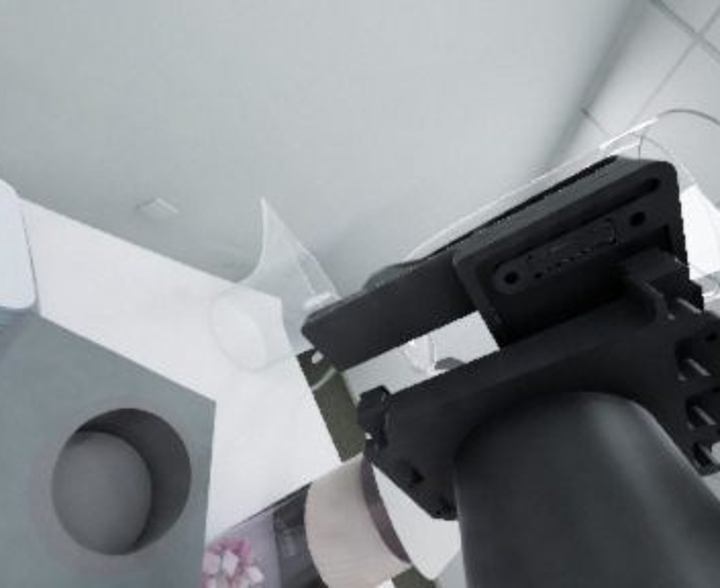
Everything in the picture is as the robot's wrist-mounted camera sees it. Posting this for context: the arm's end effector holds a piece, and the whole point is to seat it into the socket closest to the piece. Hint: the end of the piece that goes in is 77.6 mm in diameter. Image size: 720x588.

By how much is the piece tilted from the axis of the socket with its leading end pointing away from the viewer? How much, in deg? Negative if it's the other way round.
21
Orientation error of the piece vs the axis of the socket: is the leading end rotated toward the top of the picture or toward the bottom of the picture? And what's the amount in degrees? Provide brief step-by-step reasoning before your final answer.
Leading end at (405, 326)
50 mm back along its center line: (482, 293)
If it were straight, that would be at (477, 287)
The difference has a component of 7.3 px toward the bottom of the picture
At about 1.71 px/mm, that's 7.3 / 1.71 = 4.3 mm
Its back end leans asin(4.3 / 50) = 5° that way, so its leading end points toward the top of the picture
=> 5° up
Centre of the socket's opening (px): (135, 472)
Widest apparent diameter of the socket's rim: 151 px
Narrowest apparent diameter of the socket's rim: 136 px
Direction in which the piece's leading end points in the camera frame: [-0.86, 0.40, 0.30]
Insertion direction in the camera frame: [-0.88, 0.47, -0.06]
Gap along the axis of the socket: 177.4 mm
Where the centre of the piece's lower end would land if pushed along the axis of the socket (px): (134, 473)
